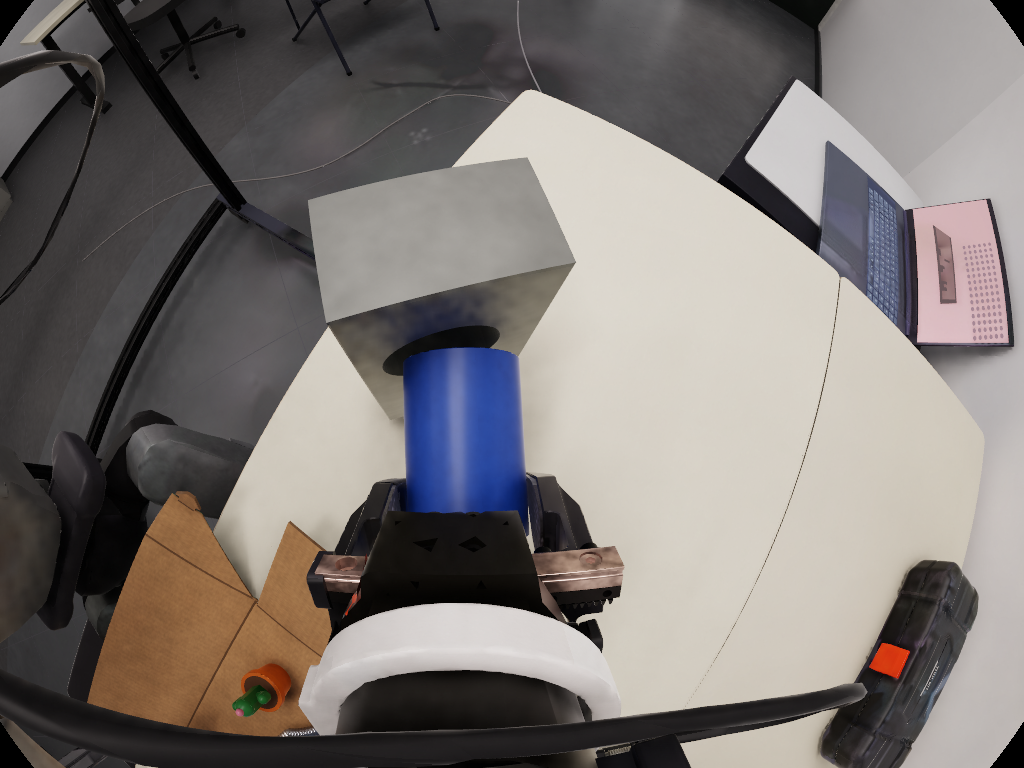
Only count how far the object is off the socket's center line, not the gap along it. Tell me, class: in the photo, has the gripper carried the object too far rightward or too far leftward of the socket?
It has carried it too far rightward.

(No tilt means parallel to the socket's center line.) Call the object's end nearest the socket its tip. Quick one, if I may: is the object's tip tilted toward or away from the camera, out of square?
Toward

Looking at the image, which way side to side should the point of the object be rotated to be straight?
Left

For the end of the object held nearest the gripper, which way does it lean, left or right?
left
